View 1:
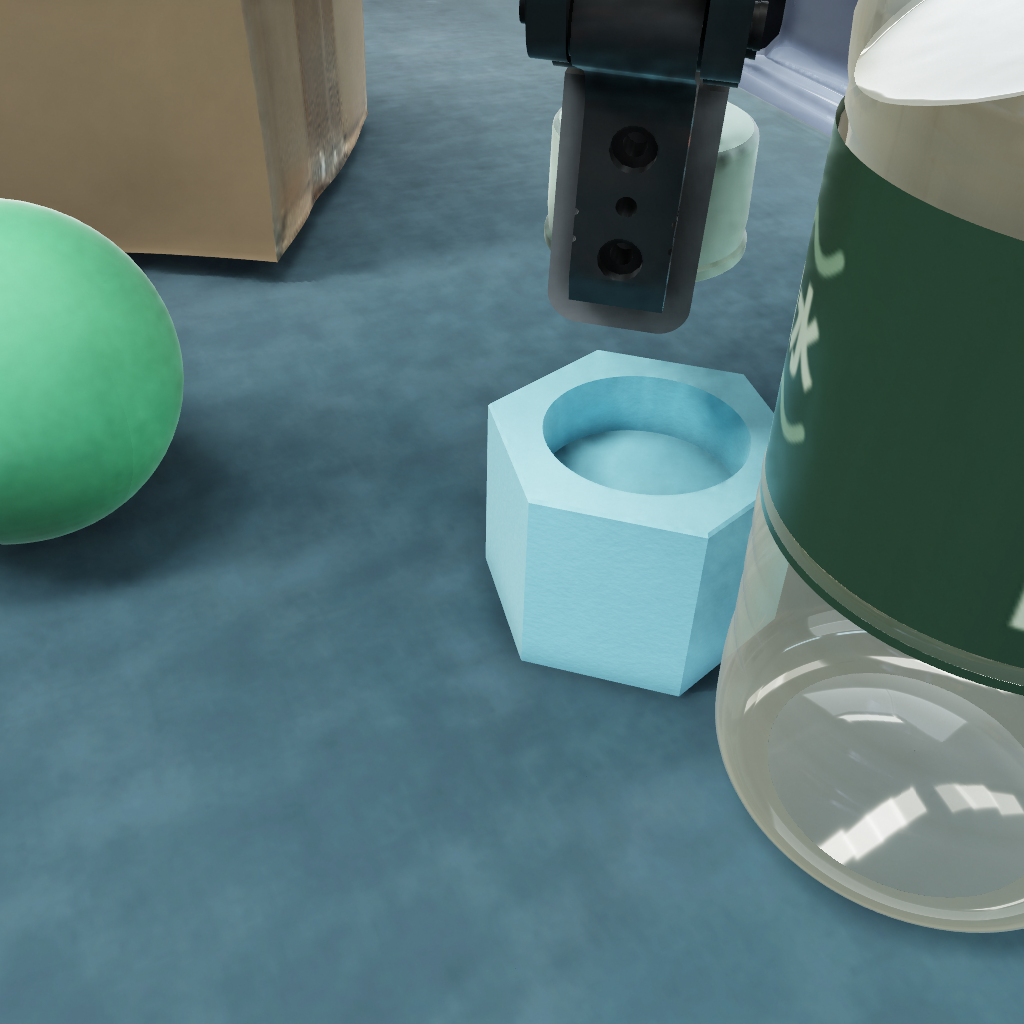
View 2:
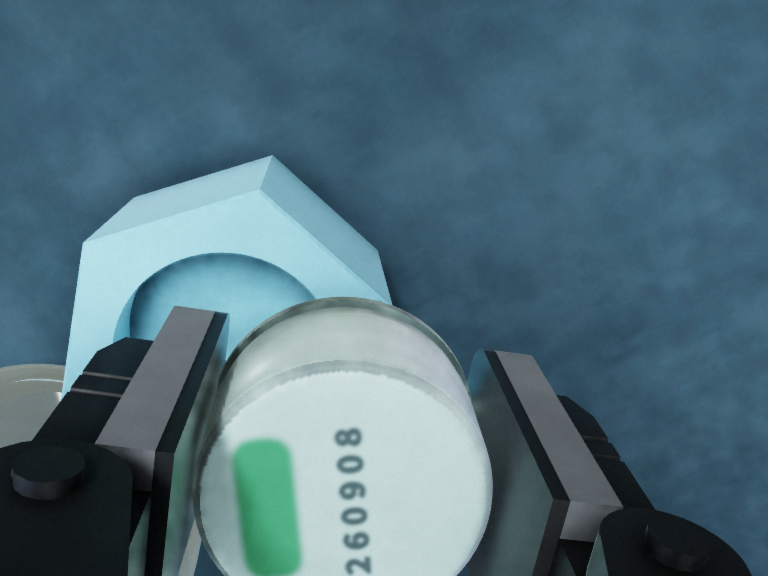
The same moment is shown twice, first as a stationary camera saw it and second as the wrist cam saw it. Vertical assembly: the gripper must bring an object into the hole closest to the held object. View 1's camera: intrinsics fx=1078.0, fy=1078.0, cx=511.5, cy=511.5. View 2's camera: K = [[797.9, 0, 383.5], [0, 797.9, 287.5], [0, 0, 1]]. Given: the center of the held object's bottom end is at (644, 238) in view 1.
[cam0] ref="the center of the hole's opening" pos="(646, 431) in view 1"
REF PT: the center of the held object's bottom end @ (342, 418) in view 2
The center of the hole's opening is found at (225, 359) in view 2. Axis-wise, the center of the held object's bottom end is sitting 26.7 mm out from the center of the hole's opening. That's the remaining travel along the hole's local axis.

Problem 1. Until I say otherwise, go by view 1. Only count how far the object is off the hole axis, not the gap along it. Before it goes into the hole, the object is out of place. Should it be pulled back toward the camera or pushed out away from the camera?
Pulled back
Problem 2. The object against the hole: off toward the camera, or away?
away
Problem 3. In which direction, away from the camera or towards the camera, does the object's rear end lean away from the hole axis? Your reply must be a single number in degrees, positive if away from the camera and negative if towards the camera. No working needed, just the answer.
-1
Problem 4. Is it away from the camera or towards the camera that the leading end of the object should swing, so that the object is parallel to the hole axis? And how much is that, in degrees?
1° towards
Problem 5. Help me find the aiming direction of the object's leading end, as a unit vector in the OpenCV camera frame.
[-0.02, 0.77, 0.64]
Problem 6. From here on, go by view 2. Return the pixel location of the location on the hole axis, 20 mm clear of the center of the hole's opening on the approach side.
(209, 415)
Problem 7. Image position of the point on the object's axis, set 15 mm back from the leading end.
(343, 478)
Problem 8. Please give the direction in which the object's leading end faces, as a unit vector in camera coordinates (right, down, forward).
[-0.06, -0.29, 0.95]
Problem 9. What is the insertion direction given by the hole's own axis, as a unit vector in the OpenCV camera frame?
[-0.08, -0.30, 0.95]
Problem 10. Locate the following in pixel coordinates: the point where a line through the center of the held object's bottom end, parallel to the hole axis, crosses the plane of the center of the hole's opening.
(337, 343)
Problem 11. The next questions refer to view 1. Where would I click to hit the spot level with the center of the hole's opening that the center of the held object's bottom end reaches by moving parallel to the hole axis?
(628, 374)
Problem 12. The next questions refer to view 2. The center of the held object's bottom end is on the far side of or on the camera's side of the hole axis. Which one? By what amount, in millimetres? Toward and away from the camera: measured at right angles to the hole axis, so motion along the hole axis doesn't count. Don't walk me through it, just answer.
4.8 mm to the camera's side
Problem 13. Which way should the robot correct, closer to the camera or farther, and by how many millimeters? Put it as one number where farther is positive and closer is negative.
+4.8 mm
